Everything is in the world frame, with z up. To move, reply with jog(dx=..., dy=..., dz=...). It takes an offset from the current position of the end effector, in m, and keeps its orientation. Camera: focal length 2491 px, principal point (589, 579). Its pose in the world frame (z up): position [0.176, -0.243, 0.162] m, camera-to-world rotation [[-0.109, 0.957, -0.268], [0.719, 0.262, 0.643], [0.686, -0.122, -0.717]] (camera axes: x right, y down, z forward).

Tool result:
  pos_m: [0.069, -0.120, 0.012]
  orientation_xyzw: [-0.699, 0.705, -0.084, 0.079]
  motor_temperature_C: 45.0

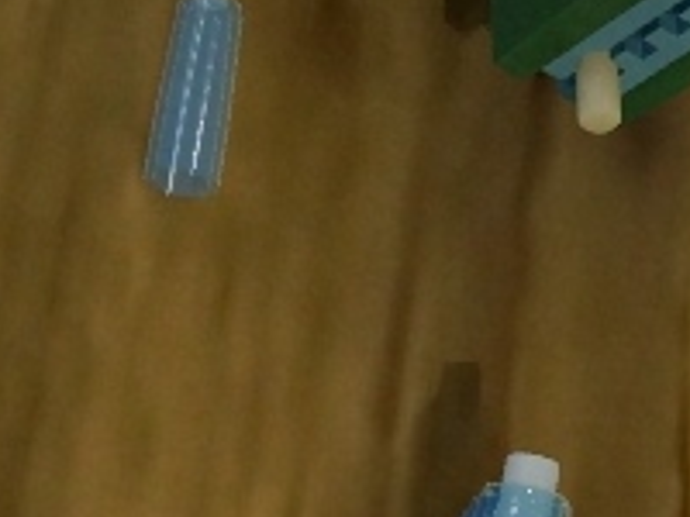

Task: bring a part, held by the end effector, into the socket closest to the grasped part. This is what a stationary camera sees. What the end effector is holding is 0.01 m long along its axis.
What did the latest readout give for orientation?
[-0.699, 0.705, -0.084, 0.079]

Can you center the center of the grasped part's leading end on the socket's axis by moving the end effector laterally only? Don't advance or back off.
jog(dx=0.000, dy=-0.001, dz=0.001)
